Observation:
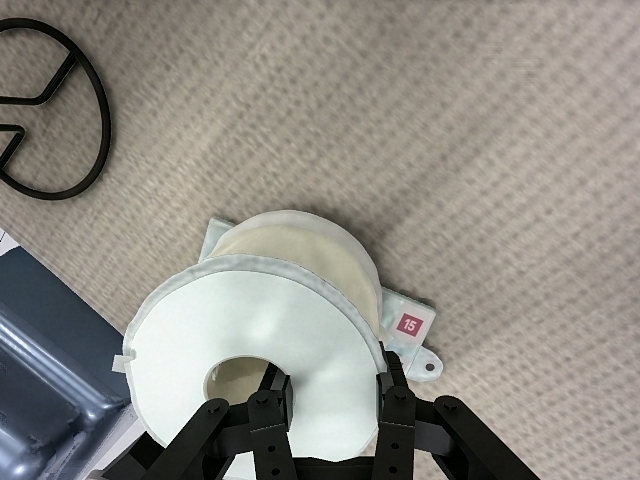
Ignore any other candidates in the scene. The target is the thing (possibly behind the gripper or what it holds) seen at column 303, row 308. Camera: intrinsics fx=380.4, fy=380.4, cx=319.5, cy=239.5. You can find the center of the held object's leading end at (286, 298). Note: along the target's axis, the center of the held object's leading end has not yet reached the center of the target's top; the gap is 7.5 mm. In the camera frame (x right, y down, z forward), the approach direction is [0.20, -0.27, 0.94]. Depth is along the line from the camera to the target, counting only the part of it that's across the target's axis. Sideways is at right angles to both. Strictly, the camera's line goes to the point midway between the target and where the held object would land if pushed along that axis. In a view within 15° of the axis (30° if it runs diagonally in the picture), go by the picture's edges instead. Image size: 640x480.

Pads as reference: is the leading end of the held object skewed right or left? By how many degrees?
6 deg right
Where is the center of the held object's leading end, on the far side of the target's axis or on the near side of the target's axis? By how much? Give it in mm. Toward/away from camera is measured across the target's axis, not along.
4 mm to the near side
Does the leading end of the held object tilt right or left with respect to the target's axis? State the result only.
Left
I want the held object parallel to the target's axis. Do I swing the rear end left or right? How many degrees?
4 deg left
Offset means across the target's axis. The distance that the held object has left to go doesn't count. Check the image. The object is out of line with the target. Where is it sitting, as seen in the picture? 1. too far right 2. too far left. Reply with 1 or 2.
2
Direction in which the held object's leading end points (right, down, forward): [0.13, -0.29, 0.95]
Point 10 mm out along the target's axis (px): (300, 315)
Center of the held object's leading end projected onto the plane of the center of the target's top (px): (289, 293)
